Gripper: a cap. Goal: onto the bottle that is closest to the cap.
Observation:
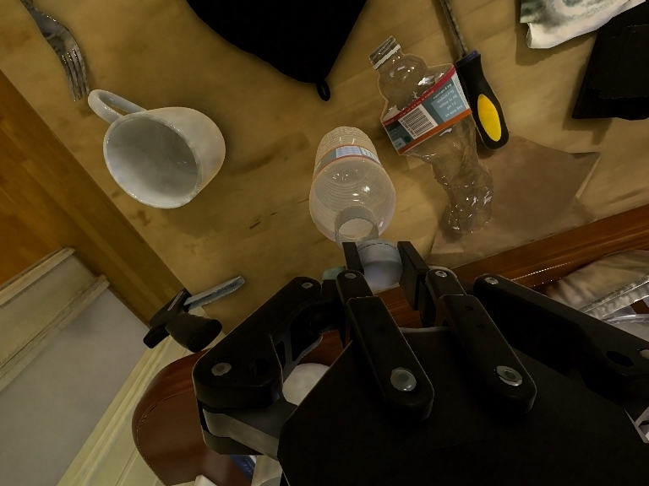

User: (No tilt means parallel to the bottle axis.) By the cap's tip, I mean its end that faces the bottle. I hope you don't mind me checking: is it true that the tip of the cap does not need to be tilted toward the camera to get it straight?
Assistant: Yes
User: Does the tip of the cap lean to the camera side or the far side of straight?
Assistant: It leans to the camera side, by 15.0°.
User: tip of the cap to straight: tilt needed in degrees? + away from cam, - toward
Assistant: +15.0°
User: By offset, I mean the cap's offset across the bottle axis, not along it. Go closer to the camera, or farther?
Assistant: Closer.
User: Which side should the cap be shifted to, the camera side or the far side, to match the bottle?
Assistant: The camera side, 7.0 mm.
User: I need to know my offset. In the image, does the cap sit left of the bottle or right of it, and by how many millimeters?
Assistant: Right of it, 7.9 mm
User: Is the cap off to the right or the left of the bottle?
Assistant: It's off to the right.
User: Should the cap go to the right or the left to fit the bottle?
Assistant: It should go to the left.
